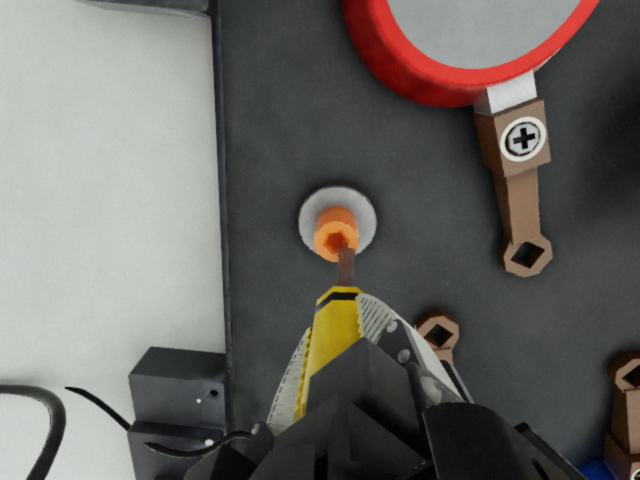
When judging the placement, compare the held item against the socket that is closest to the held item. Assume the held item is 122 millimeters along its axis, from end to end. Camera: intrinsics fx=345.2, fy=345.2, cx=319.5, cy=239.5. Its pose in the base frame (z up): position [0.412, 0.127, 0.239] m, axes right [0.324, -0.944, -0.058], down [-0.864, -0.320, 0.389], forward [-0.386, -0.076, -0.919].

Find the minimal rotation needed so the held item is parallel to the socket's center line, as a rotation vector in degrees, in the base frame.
[1, 0, 0]

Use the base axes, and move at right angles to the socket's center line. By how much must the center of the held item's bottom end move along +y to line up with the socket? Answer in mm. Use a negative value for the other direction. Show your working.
Move right ≈ -6.2 mm, along [0.34, -0.94, 0.00]
Move farther from the camera ≈ -1.6 mm, along [-0.94, -0.34, 0.00]
y: -6.2 × -0.94 + -1.6 × -0.34 = 6.4 mm
Final answer: 6.4

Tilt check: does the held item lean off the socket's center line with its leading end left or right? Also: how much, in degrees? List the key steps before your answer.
Leading end at (346, 249)
50 mm back along its center line: (345, 292)
If it were straight, that would be at (347, 292)
The difference has a component of 2.3 px left
At about 2.11 px/mm, that's 2.3 / 2.11 = 1.1 mm
Its back end leans asin(1.1 / 50) = 1° that way, so its leading end points right
Final answer: 1° right

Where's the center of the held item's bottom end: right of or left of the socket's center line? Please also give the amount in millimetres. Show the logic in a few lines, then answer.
Leading end at (346, 249), socket at (336, 242)
Gap along the axis ≈ 6.5 mm
Pushed straight in, it lands at (346, 244)
Its miss has a component of 9.9 px right
Scale that way ≈ 1.6 px/mm
Offset = 9.9 / 1.6 = 6.2 mm
Final answer: 6.2 mm right

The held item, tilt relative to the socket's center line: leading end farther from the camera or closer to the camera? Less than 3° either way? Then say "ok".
ok

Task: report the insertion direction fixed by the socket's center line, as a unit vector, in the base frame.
[0.00, 0.00, -1.00]

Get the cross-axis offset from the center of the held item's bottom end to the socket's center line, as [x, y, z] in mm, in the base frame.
[-0.6, 6.4, 0.0]

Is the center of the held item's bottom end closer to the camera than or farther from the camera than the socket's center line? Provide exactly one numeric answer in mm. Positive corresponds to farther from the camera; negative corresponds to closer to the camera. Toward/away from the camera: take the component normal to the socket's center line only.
1.6

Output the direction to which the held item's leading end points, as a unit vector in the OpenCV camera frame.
[0.08, -0.39, 0.92]

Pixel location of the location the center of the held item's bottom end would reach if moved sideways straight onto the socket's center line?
(336, 246)
